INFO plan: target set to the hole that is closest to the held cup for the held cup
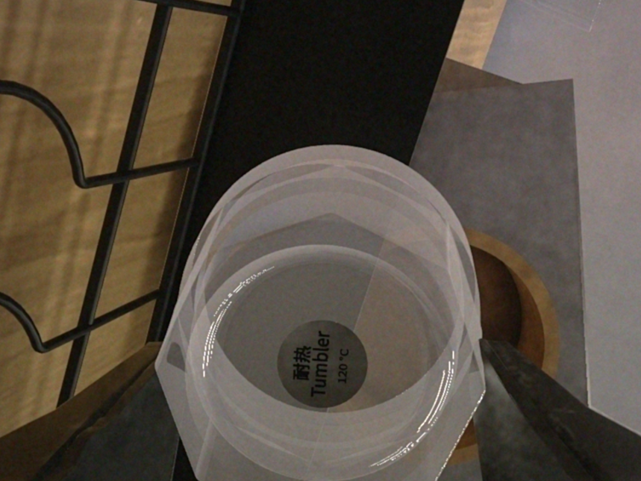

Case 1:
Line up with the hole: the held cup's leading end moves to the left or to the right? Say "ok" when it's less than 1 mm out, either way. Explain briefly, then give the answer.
Leading end at (332, 288), hole at (434, 348)
Gap along the axis ≈ 59.8 mm
Pushed straight in, it lands at (339, 250)
Its miss has a component of 96.4 px to the left
Scale that way ≈ 3.38 px/mm
Offset = 96.4 / 3.38 = 28.5 mm
So: Right
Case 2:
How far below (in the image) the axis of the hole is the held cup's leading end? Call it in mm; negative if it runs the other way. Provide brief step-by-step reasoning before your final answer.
Leading end at (332, 288), hole at (434, 348)
Gap along the axis ≈ 59.8 mm
Pushed straight in, it lands at (339, 250)
Its miss has a component of 96.8 px toward the top of the picture
Scale that way ≈ 3.31 px/mm
Offset = 96.8 / 3.31 = 29.2 mm
So: -29.2
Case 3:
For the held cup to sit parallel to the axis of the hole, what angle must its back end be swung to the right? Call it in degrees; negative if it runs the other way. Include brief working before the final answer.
Leading end at (332, 288)
50 mm back along its center line: (325, 341)
If it were straight, that would be at (322, 344)
The difference has a component of 3.0 px to the right
At about 5.9 px/mm, that's 3.0 / 5.9 = 0.5 mm
Its back end leans asin(0.5 / 50) = 1° that way, so its leading end points to the left
So: -1
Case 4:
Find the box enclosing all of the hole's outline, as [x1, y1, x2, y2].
[325, 239, 544, 451]
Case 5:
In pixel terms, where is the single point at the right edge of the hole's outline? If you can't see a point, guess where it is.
(544, 349)
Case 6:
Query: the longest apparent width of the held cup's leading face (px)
284 px
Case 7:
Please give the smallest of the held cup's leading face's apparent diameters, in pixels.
278 px
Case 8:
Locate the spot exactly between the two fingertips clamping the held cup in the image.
(324, 334)
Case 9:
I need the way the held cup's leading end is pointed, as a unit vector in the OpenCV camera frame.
[0.02, -0.16, 0.99]
